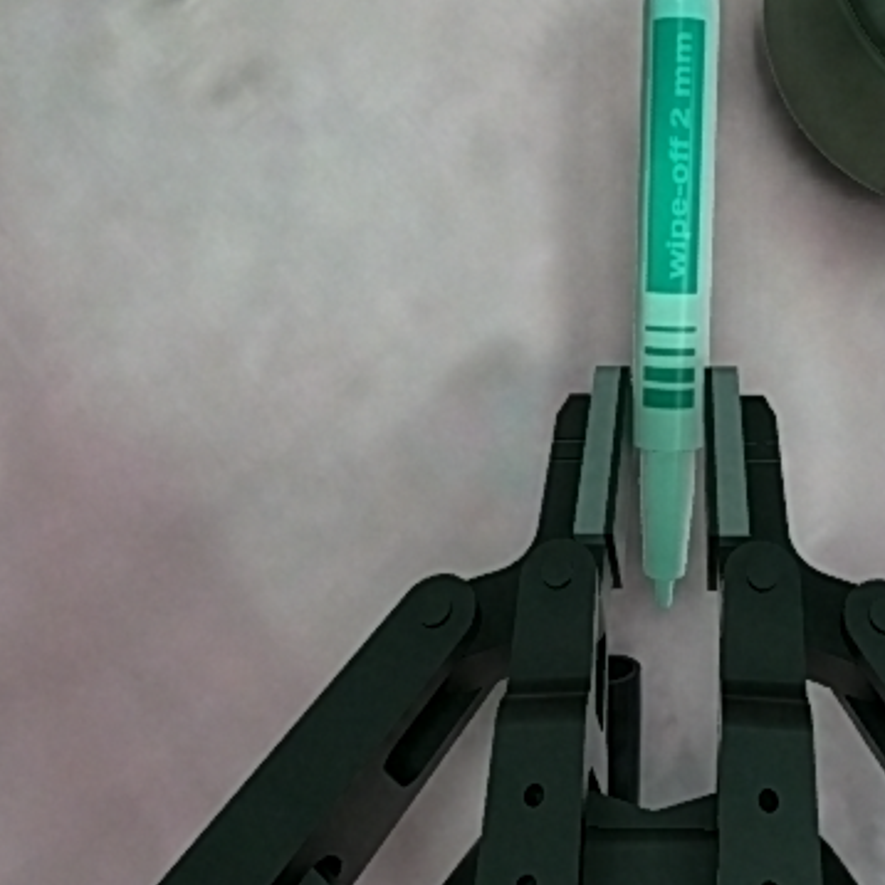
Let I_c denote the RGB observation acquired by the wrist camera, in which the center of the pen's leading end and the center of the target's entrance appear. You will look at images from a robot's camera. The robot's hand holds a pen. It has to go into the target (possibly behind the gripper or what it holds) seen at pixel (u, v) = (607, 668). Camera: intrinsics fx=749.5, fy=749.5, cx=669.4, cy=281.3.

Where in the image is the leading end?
(663, 606)

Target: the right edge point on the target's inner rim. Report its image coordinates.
(633, 667)

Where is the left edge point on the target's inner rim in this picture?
(581, 670)

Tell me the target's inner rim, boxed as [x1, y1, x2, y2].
[581, 657, 633, 681]

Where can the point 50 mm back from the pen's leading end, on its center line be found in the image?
(670, 382)

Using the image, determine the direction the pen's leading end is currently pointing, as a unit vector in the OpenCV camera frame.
[-0.03, 1.00, 0.05]

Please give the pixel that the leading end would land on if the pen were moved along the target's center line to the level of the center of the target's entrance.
(665, 691)

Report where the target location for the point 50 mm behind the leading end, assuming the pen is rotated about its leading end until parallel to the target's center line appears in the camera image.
(658, 379)

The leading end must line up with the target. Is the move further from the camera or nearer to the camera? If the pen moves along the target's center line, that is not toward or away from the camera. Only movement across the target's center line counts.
Further

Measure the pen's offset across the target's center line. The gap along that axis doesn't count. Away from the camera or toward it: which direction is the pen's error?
Toward the camera.

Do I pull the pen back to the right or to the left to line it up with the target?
left

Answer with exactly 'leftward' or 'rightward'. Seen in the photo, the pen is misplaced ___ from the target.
rightward

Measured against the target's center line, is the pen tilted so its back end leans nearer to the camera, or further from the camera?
Nearer
